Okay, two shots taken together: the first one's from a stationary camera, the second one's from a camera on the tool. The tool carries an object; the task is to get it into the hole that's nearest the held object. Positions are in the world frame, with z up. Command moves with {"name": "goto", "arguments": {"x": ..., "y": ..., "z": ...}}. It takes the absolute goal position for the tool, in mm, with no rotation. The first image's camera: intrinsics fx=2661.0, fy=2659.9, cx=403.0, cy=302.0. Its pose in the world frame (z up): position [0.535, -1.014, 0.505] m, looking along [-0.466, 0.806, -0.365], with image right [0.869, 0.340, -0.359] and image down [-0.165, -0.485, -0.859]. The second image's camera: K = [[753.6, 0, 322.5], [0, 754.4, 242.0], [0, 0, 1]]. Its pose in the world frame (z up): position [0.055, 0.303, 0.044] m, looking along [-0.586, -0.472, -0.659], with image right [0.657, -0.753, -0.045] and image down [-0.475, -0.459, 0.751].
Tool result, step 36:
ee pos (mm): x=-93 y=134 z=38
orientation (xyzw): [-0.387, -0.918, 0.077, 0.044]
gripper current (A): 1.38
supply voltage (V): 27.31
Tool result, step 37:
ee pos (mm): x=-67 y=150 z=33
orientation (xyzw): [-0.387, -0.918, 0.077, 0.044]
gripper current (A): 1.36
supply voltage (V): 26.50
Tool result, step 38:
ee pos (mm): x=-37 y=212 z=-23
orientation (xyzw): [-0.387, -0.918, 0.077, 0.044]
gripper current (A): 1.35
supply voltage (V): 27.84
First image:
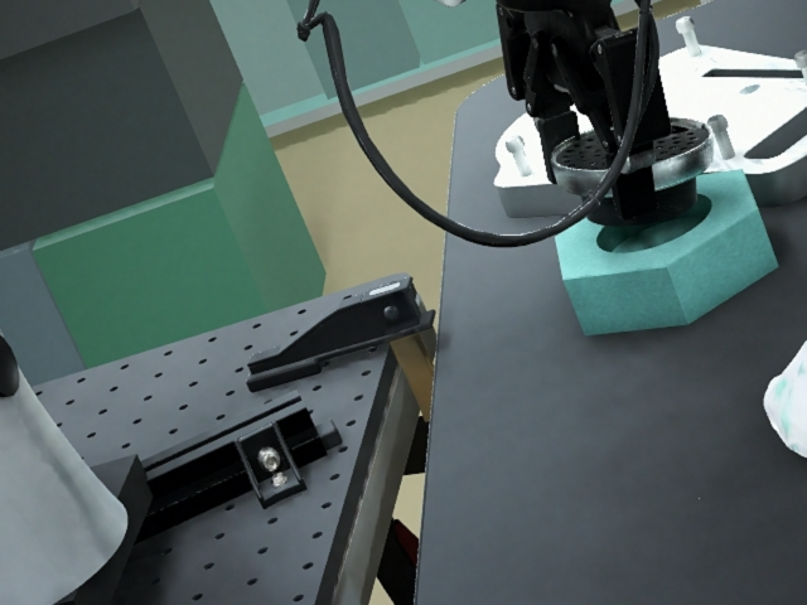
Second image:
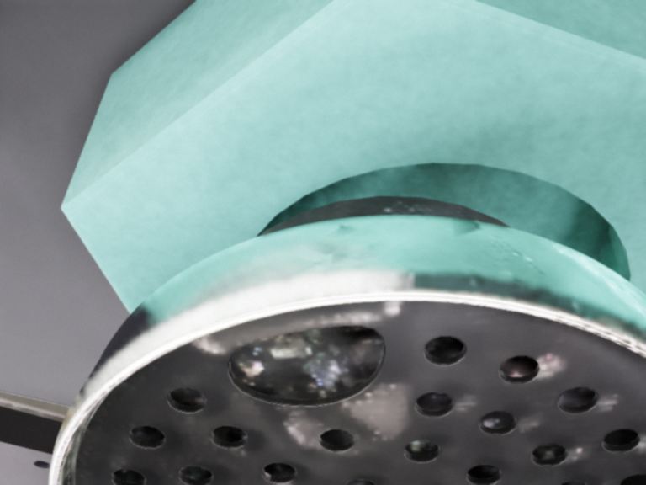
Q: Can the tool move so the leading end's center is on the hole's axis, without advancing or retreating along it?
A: {"name": "goto", "arguments": {"x": -31, "y": 207, "z": -23}}

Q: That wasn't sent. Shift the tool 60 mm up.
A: {"name": "goto", "arguments": {"x": -37, "y": 212, "z": 37}}
